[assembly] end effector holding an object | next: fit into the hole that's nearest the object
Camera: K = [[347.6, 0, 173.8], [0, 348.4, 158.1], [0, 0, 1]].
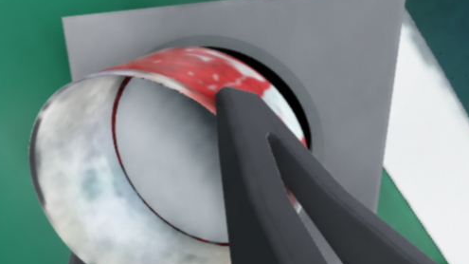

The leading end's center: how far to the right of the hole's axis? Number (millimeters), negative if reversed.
0
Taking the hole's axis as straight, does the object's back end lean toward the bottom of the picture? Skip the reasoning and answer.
yes
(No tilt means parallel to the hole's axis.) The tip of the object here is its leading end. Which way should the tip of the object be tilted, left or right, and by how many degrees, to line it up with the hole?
Left, 13 degrees
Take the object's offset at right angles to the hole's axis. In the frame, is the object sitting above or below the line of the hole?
Above
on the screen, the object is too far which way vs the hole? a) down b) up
b
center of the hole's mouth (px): x=204, y=150
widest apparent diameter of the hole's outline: 203 px
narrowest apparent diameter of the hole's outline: 185 px
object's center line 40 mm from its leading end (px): x=135, y=210
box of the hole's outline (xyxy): [114, 46, 311, 237]
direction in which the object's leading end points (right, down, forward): [0.52, -0.42, 0.74]
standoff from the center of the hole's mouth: 12 mm
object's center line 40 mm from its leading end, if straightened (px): x=161, y=200
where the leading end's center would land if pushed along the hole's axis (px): x=204, y=146
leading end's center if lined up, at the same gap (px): x=197, y=160
